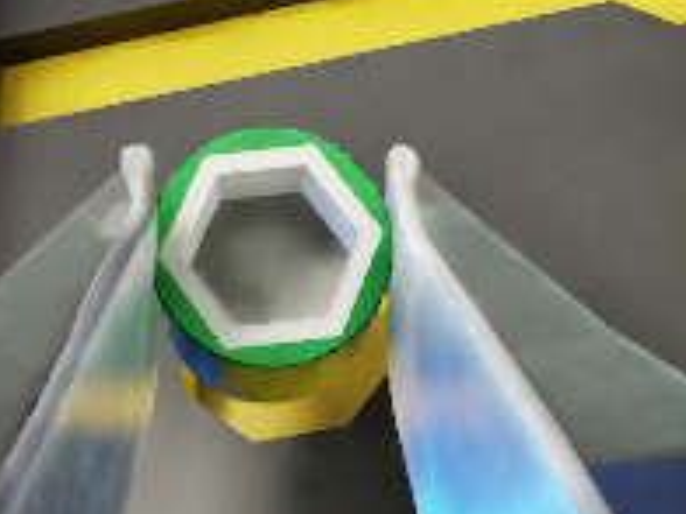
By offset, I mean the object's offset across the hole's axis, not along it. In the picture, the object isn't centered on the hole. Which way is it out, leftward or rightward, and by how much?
Leftward, 0.8 mm

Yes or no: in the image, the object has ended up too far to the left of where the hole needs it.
Yes

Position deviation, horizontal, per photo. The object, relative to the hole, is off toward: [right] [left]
Left

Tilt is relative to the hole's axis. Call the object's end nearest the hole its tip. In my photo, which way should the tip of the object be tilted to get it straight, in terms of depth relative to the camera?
Toward the camera

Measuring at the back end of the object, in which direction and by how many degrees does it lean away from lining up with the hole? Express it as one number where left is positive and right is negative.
-5.2°

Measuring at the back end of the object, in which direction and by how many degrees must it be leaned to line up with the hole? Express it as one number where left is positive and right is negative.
+5.2°
